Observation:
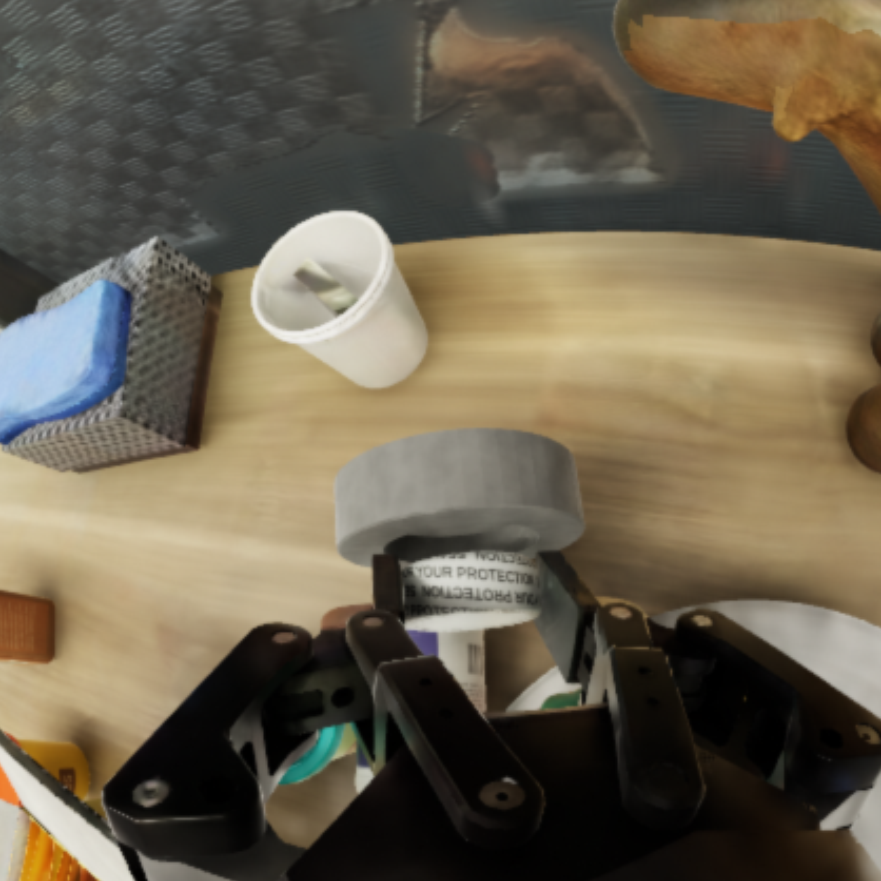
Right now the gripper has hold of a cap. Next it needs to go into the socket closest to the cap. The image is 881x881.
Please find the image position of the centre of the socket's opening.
(461, 545)

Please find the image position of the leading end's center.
(466, 568)

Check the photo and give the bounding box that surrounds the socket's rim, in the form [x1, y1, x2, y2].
[383, 523, 539, 563]

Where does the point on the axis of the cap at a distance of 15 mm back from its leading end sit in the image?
(470, 621)

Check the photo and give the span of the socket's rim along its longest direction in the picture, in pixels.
156 px

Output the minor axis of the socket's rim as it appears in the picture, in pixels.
38 px

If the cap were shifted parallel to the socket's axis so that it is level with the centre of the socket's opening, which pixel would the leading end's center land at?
(464, 541)

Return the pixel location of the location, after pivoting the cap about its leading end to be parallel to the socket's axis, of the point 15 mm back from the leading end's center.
(470, 621)

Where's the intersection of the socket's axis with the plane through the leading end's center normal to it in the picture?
(463, 571)

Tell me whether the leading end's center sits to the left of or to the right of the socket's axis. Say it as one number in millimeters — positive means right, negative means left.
0.9

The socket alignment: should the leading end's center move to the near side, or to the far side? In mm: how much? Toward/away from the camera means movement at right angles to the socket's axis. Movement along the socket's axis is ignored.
Hard to tell from this view: probably between 4.0 mm to the near side and 8.0 mm to the far side. A closer look or another angle would help.
